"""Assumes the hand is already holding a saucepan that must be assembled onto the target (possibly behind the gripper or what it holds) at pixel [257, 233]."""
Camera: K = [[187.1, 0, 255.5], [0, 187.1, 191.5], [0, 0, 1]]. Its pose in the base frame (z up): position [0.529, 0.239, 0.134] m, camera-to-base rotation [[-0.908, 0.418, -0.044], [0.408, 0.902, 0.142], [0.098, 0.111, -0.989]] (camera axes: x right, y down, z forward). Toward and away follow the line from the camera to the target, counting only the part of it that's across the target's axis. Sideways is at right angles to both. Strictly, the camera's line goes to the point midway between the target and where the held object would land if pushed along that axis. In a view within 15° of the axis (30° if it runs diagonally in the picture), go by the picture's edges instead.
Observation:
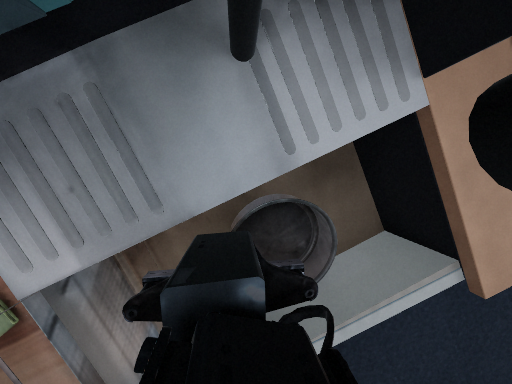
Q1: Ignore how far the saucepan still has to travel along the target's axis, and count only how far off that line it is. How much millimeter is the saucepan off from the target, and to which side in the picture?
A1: 15.9 mm to the right
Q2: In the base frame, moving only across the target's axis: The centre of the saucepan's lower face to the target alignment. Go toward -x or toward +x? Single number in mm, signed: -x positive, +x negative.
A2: -16.2
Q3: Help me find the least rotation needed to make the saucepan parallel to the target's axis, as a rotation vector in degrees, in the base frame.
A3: [11, -1, 0]
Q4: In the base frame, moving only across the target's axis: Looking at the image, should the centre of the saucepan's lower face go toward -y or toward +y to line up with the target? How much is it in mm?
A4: 11.8 mm +y
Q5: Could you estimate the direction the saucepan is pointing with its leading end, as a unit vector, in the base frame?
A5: [-0.01, -0.19, -0.98]
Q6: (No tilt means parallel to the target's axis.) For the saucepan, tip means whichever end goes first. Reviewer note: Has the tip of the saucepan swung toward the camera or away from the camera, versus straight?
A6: The tip has swung 11° toward the camera.
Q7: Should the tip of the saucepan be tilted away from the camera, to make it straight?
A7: Yes
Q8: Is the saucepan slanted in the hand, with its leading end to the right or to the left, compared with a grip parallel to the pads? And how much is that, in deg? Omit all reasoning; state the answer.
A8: 2 degrees left
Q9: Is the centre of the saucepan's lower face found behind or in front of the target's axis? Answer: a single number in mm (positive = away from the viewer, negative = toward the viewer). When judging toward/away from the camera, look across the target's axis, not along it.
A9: -12.2
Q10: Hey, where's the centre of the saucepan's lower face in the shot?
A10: x=274, y=236
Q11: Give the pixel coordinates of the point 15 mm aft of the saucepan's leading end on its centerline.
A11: x=278, y=244
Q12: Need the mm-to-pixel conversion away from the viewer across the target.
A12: 0.7
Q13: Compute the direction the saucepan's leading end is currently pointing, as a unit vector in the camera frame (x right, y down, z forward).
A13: [-0.17, -0.29, 0.94]
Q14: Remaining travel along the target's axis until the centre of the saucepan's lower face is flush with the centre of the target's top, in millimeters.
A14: Hard to tell at this size: probably 40 to 66 mm. A closer look would settle it.
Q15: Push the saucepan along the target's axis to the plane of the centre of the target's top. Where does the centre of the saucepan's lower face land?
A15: x=265, y=220
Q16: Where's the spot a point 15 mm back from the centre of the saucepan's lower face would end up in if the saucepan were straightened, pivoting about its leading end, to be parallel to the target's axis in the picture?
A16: x=277, y=241
